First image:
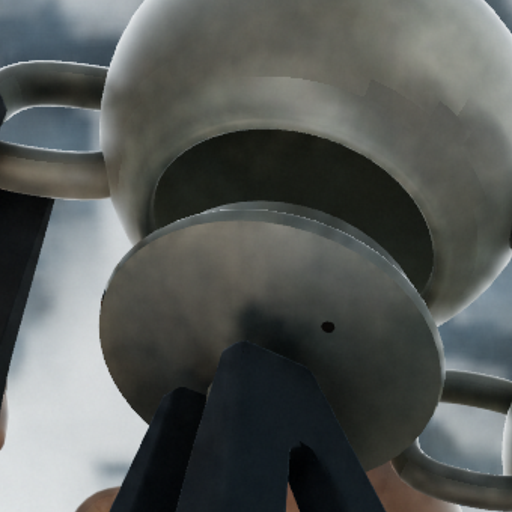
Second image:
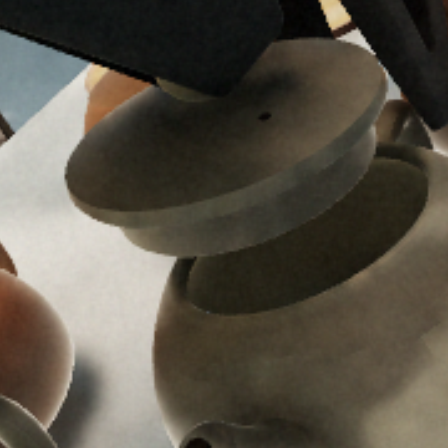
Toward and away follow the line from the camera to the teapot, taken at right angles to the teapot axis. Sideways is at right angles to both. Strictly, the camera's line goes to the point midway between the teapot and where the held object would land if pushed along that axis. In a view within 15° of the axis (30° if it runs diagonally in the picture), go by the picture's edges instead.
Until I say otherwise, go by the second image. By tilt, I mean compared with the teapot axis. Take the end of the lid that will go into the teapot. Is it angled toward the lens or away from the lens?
Away from the lens
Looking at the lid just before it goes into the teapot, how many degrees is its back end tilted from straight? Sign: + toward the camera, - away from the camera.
+4°
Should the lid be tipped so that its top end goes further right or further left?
left
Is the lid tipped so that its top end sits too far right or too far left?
right
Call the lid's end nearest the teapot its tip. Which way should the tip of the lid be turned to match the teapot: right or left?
Right
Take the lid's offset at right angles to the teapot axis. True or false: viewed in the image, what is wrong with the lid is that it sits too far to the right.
False
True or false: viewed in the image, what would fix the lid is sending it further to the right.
True
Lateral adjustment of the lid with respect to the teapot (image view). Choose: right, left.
Right
